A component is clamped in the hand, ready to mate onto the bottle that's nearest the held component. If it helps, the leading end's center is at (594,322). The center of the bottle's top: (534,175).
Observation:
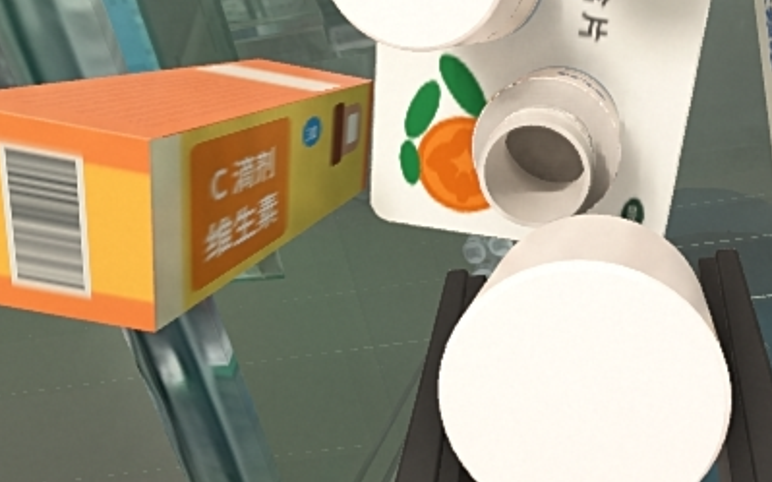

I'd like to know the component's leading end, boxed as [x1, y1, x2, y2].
[484, 214, 706, 423]
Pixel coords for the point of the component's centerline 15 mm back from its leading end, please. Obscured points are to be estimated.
(588,363)
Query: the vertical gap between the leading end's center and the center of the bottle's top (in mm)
35.6
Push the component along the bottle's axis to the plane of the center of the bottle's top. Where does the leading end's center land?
(600,247)
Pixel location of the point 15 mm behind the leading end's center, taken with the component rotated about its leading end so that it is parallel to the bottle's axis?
(591,371)
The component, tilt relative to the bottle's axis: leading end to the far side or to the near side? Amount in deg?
5° to the far side
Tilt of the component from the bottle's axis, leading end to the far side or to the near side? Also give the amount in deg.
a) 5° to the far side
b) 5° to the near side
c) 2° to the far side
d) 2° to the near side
a
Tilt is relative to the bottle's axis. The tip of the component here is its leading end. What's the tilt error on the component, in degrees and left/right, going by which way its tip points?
3° right
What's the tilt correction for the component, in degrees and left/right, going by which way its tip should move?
3° left
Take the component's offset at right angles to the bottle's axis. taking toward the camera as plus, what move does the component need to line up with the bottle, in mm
+13.5 mm
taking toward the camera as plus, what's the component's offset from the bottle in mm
-13.5 mm
